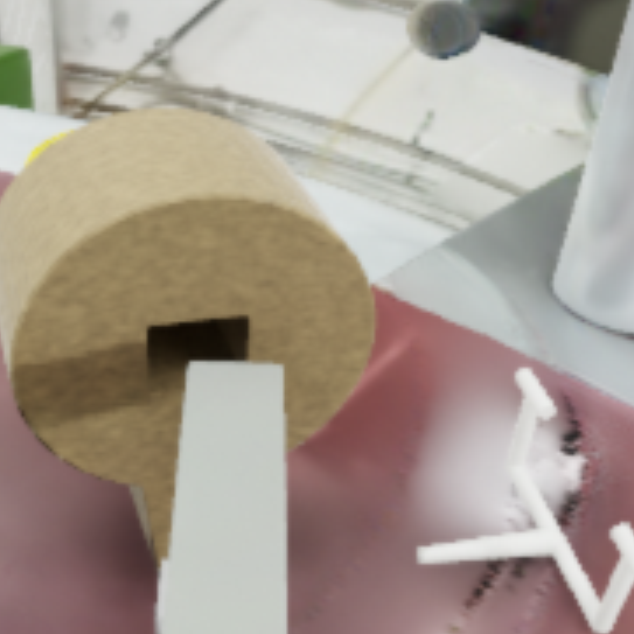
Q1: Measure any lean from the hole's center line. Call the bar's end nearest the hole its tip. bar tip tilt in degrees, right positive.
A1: 14
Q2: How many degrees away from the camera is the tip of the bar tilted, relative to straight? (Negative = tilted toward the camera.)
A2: 9°
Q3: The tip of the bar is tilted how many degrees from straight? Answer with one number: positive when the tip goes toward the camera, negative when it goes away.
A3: -9°
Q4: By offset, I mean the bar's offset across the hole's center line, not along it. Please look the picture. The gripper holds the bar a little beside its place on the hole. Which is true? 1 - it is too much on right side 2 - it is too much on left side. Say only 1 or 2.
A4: 1
